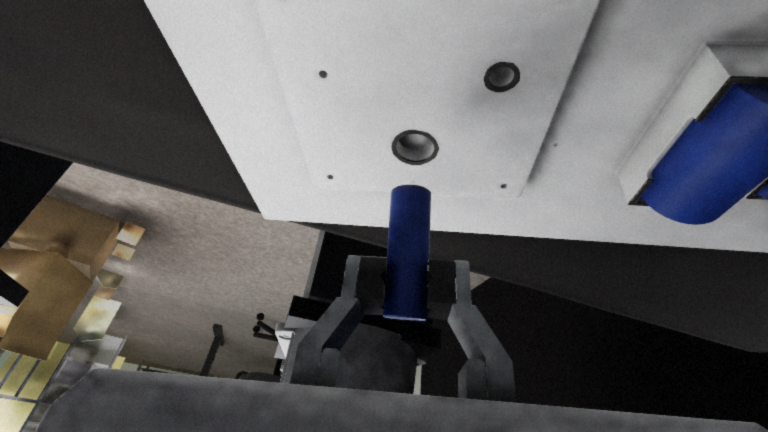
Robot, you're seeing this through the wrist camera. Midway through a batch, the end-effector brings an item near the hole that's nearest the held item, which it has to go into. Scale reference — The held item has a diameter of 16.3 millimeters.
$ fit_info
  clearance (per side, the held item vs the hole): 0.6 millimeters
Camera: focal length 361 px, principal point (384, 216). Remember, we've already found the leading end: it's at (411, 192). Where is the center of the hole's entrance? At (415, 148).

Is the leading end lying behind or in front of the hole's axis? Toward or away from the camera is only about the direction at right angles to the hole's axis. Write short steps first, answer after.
Leading end at (411, 192), hole at (415, 148)
Gap along the axis ≈ 30.7 mm
Pushed straight in, it lands at (415, 140)
Its miss has a component of 8.1 px toward the viewer
Scale that way ≈ 1.61 px/mm
Offset = 8.1 / 1.61 = 5.0 mm
Answer: in front
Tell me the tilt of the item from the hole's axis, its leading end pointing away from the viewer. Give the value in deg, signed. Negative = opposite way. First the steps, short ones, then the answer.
If it were straight, the item would be seen about 50° from end-on
It's seen about 67° from end-on
Its rear end leans 67 - 50 = 17° away from the viewer, so its leading end points toward the viewer
Answer: -17
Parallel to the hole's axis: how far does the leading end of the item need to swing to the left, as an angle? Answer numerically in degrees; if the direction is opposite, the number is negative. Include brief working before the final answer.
Leading end at (411, 192)
30 mm back along its center line: (407, 264)
If it were straight, that would be at (405, 256)
The difference has a component of 3.5 px to the right
At about 2.71 px/mm, that's 3.5 / 2.71 = 1.3 mm
Its rear end leans asin(1.3 / 30) = 2° that way, so its leading end points to the left
Answer: -2
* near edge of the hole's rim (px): (416, 133)
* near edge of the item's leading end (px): (412, 184)
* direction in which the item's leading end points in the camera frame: [0.07, -0.94, 0.32]
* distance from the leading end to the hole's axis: 5.0 mm
